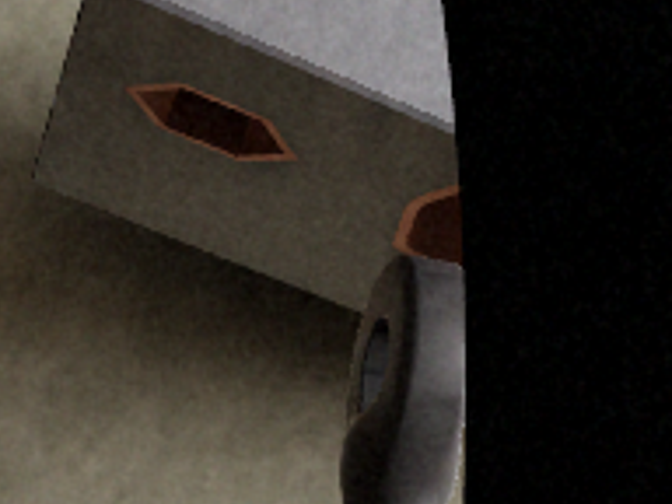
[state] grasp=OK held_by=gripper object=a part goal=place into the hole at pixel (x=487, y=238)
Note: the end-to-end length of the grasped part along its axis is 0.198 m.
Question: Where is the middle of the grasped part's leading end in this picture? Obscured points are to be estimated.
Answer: (424, 259)
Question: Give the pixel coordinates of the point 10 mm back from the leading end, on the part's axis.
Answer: (411, 381)
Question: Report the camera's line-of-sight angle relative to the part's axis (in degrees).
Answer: 78
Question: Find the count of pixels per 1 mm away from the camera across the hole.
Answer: 3.5
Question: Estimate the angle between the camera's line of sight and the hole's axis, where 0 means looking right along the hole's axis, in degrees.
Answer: 73
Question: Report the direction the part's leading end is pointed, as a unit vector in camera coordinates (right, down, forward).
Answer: [0.10, -0.99, 0.09]
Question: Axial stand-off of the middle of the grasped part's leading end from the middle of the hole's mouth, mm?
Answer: 6 mm
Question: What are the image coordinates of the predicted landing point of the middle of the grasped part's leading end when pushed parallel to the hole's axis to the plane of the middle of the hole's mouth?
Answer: (448, 188)
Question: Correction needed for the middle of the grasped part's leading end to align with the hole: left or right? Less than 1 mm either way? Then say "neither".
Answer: right
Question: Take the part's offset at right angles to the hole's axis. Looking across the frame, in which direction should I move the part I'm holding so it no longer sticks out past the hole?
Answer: To the right.
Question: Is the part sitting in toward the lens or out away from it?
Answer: in
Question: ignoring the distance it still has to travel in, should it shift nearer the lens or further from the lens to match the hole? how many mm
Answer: further from the lens, 9 mm
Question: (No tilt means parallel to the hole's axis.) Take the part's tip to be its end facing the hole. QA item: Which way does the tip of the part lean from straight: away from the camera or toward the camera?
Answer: The tip leans 4° toward the camera.
